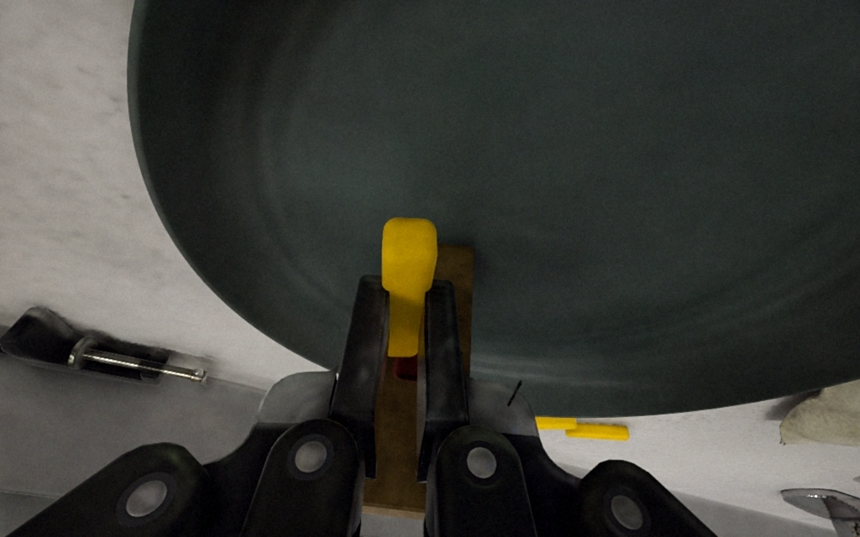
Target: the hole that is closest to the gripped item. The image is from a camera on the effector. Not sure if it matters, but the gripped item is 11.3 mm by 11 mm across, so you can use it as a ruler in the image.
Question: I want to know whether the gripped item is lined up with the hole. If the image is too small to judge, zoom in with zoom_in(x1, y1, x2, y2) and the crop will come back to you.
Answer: zoom_in(330, 260, 470, 400)
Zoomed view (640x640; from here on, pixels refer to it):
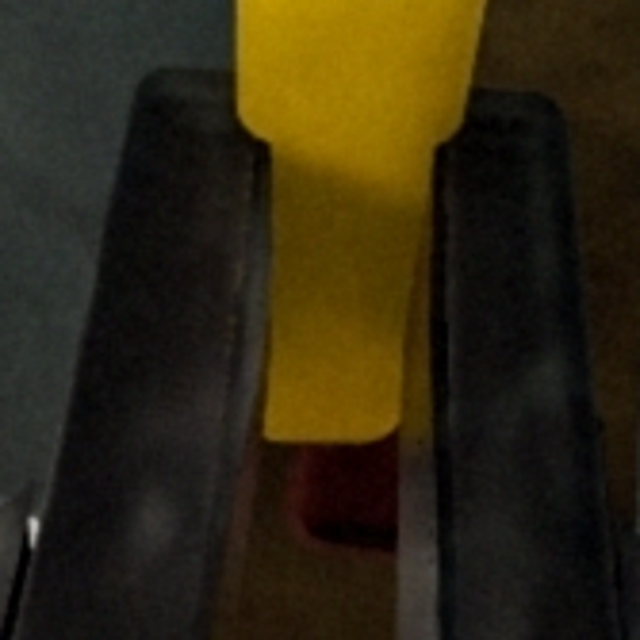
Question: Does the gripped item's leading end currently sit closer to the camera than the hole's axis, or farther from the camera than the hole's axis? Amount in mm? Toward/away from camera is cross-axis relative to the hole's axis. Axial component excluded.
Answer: 1.7 mm farther
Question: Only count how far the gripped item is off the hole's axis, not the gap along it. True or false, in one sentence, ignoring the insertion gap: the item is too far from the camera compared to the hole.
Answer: True, it is too far from the camera.
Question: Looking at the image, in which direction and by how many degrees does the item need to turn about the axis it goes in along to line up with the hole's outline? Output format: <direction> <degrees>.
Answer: clockwise 7
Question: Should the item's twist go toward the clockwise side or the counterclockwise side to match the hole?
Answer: clockwise
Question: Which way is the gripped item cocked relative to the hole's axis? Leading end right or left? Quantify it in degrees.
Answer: 0 deg
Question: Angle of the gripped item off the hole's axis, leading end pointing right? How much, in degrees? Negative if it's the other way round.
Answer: 0
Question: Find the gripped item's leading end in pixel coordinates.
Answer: (322, 375)
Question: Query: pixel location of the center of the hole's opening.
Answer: (381, 467)
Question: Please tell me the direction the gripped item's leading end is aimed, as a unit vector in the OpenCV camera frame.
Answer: [-0.10, 0.56, 0.82]
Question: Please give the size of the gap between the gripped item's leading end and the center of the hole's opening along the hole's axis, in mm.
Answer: 10.7
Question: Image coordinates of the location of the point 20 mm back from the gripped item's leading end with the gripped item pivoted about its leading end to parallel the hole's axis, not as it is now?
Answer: (333, 229)
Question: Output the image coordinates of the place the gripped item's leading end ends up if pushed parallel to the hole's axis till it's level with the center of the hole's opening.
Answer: (317, 438)
